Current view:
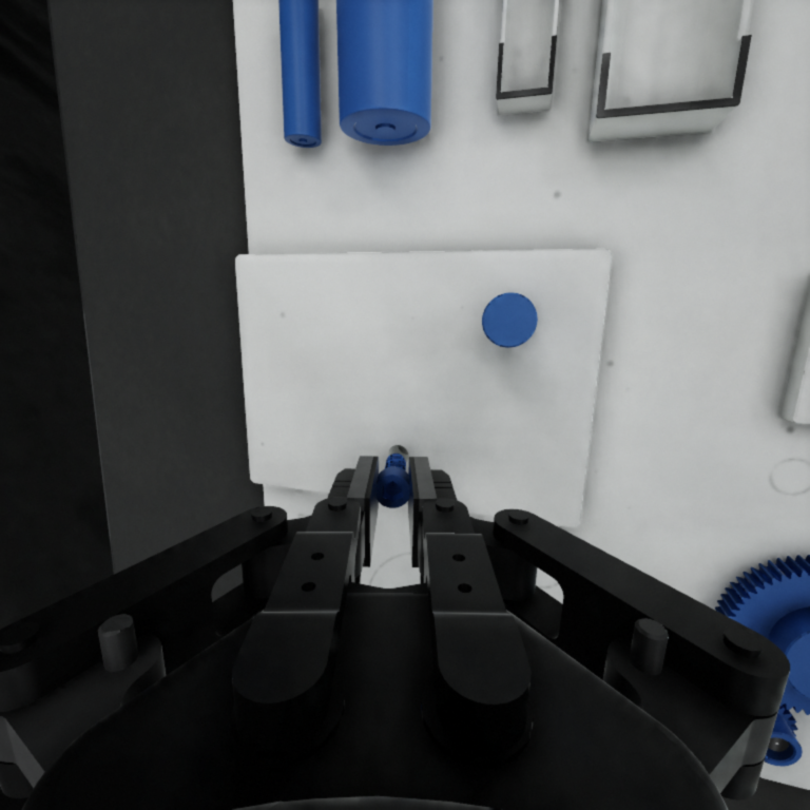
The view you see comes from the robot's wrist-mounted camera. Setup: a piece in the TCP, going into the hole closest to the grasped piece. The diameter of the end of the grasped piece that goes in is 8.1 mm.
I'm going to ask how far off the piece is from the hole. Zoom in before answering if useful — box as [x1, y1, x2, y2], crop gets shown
[330, 420, 440, 530]
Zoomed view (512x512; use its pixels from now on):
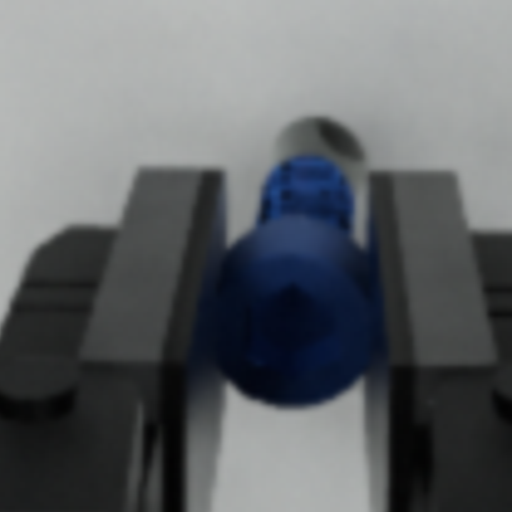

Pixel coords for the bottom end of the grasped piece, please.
(308, 198)

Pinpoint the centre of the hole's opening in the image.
(318, 164)

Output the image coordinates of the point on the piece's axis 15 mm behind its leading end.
(300, 264)

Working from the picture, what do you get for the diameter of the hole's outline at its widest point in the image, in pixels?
97 px

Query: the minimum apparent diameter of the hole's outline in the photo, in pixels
87 px

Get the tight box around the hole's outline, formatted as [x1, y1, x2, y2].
[272, 118, 364, 210]

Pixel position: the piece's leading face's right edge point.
(354, 198)

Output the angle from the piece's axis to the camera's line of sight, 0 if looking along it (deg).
21 deg

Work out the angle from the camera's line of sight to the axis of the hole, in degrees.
25 deg

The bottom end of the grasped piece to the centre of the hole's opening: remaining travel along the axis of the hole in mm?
8.9 mm

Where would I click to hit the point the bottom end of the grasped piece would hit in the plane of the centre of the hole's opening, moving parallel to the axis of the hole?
(335, 165)

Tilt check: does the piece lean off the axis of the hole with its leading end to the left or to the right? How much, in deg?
left, 14 deg

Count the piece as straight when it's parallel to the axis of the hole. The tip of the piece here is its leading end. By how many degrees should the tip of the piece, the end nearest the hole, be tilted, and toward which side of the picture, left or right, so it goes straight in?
14° to the right
